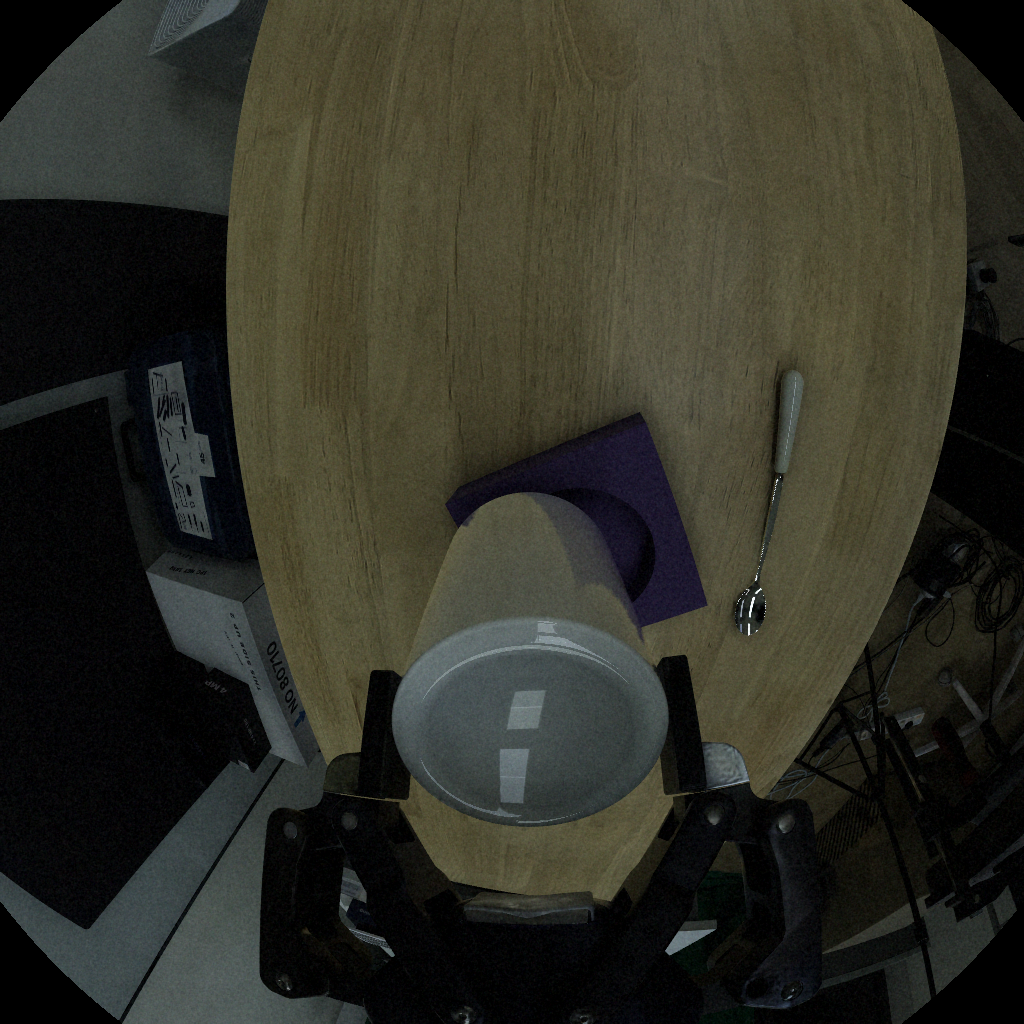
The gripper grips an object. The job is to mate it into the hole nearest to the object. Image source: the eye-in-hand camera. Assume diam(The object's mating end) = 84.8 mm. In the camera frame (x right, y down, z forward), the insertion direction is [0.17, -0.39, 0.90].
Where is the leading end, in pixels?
[529, 575]
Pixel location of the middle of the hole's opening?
[580, 559]
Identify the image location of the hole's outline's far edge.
[568, 619]
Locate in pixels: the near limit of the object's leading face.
[538, 492]
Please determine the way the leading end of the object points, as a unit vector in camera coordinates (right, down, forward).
[0.03, -0.19, 0.98]
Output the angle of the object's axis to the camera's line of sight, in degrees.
19
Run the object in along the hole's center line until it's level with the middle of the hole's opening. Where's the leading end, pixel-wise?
[536, 546]
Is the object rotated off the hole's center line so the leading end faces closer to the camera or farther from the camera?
farther
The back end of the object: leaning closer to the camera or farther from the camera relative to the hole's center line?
closer
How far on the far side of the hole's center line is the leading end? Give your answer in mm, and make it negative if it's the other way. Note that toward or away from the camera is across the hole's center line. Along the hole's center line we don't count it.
-4.2
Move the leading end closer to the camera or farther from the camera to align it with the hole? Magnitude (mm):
4.2 mm farther
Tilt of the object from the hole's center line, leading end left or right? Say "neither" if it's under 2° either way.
left
